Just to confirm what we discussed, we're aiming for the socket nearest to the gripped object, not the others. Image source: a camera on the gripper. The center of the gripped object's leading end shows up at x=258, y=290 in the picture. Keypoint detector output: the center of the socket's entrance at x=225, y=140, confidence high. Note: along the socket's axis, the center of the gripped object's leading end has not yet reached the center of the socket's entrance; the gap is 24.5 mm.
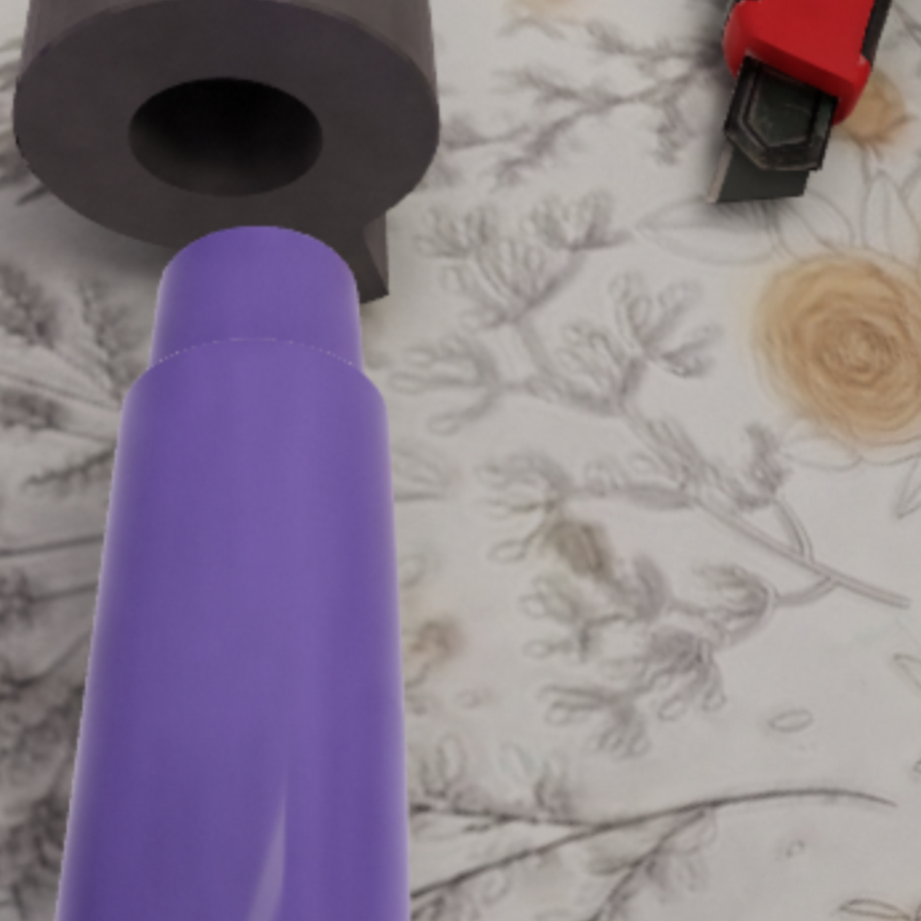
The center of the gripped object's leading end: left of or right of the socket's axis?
Right

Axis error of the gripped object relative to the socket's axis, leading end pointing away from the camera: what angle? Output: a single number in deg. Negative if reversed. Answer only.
11

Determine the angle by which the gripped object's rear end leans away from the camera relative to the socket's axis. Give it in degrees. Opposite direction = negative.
-11

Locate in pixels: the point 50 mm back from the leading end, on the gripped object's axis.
x=246, y=651

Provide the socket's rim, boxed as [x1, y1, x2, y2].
[128, 78, 322, 196]

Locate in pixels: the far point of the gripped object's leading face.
x=254, y=352

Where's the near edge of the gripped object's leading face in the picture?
x=261, y=220

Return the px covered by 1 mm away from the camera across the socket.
4.4

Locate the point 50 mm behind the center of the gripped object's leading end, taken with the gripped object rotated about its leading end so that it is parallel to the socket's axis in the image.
x=243, y=682

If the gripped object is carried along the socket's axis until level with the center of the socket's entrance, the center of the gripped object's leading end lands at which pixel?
x=261, y=134

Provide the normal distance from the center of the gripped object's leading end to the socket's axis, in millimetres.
5.2 mm
